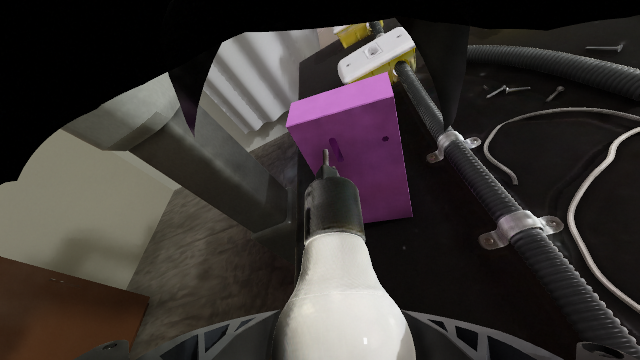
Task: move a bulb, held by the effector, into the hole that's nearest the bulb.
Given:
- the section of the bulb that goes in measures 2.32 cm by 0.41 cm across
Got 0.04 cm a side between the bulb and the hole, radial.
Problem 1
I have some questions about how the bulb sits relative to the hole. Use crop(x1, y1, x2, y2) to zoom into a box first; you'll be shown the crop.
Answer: crop(270, 130, 440, 300)
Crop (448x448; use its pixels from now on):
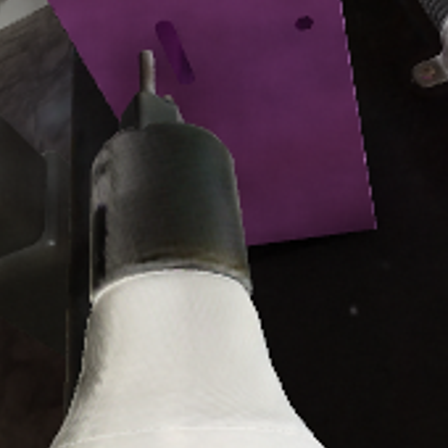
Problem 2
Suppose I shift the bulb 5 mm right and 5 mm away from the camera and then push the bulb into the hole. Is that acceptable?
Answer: Not yet. That move goes the wrong way. Tilt the bulb's back end 4.7 degrees left and 2.2 degrees towards the camera, pivoting on its leading end. Move the bulb 5 mm right and 5 mm towards the camera. Then push it straight in.
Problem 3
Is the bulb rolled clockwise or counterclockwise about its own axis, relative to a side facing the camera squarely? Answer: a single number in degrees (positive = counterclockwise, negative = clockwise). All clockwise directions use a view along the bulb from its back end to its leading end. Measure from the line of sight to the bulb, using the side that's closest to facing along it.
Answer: 14.9
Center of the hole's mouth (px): (175, 54)
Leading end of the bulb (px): (156, 77)
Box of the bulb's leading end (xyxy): [138, 48, 172, 103]
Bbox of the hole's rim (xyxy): [155, 20, 194, 84]
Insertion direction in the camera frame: [0.06, -0.77, 0.64]
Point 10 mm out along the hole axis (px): (175, 81)
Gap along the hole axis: 3 mm
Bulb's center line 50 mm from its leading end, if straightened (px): (149, 240)
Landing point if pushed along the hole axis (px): (156, 68)
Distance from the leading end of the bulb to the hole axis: 7 mm
